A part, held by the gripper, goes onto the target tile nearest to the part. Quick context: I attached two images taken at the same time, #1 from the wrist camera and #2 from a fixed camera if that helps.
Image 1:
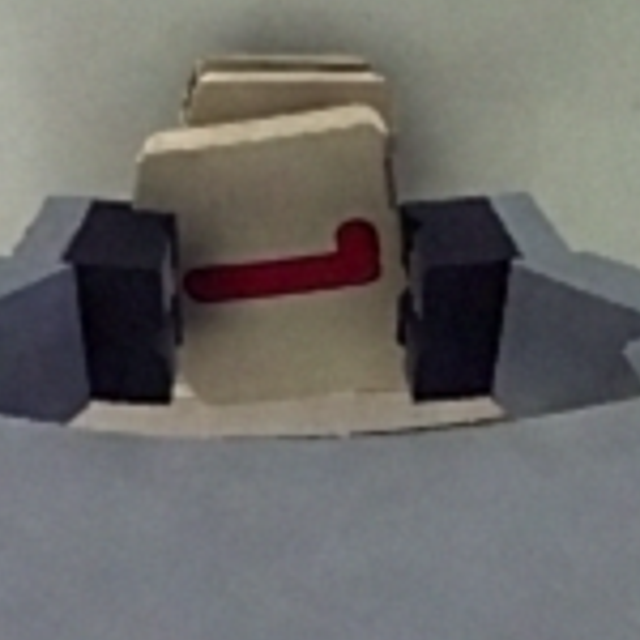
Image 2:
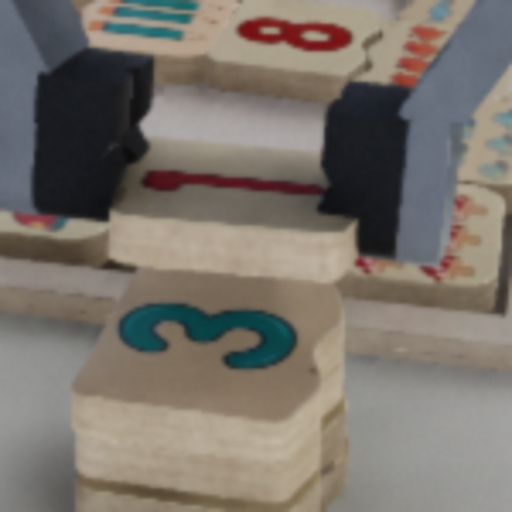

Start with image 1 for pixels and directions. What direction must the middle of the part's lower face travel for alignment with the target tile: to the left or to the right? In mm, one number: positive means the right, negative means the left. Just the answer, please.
1.7
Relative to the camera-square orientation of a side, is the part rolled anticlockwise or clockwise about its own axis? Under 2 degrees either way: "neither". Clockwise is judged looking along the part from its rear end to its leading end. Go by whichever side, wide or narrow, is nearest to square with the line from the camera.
anticlockwise
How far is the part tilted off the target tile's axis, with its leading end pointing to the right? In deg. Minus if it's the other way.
1
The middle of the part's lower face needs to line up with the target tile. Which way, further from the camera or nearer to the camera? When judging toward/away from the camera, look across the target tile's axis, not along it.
nearer
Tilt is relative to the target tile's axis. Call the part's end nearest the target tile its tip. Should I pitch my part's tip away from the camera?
Yes.
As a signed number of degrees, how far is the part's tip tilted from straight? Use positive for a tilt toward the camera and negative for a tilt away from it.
+10°
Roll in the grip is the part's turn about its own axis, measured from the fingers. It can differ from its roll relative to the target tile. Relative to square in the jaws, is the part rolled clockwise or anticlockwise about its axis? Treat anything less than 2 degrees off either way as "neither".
anticlockwise
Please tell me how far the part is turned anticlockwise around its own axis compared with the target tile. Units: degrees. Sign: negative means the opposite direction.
9
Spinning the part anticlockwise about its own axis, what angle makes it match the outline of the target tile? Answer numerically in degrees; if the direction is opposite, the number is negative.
-9
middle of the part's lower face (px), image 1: [276, 257]
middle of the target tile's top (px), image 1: [287, 208]
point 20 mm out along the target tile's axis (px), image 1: [291, 262]
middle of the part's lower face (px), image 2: [238, 229]
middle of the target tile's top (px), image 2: [219, 335]
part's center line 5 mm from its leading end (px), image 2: [241, 189]
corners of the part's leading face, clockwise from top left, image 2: [132, 179], [353, 199], [358, 285], [105, 264]
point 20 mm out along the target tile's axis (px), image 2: [224, 187]
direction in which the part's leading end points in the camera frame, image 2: [-0.10, 0.94, 0.32]
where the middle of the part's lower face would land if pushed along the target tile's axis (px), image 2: [234, 331]
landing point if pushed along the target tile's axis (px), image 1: [275, 220]
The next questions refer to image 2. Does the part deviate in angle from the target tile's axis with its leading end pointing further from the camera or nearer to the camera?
nearer
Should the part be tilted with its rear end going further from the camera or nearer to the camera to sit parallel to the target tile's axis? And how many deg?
nearer, 10 degrees
